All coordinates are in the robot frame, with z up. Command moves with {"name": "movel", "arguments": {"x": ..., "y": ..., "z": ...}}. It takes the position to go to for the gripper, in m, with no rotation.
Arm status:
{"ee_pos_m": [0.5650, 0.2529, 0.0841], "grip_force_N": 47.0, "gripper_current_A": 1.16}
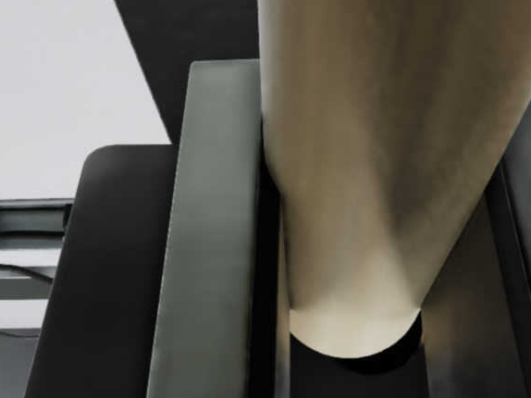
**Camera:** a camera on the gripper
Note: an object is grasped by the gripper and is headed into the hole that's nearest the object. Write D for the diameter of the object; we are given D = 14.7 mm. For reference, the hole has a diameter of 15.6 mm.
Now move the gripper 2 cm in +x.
{"name": "movel", "arguments": {"x": 0.5850, "y": 0.2529, "z": 0.0841}}
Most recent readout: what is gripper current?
1.16 A
